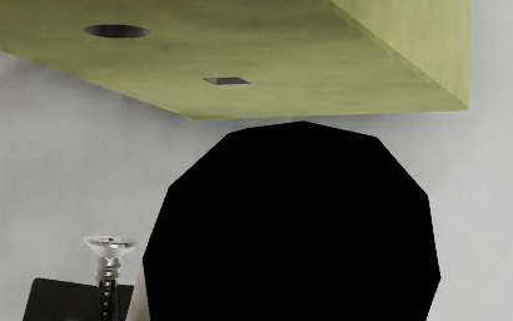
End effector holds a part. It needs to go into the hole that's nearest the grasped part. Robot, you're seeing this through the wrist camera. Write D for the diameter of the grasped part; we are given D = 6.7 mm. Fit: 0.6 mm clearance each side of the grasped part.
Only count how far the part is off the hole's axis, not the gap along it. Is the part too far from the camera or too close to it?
Too close to the camera, by 2 mm.
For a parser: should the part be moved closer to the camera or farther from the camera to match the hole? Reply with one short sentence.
It should be moved farther from the camera.
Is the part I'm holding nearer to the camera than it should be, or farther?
It's nearer than it should be.
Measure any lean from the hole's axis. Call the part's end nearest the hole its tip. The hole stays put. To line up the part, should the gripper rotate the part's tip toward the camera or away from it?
Rotate the tip 9.7° away from the camera.
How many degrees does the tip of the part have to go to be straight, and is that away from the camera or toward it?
9.7°, away from the camera
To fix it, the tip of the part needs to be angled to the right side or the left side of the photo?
It needs to be angled to the left side.
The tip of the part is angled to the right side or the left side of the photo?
It is angled to the right side.
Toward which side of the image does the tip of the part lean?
Right
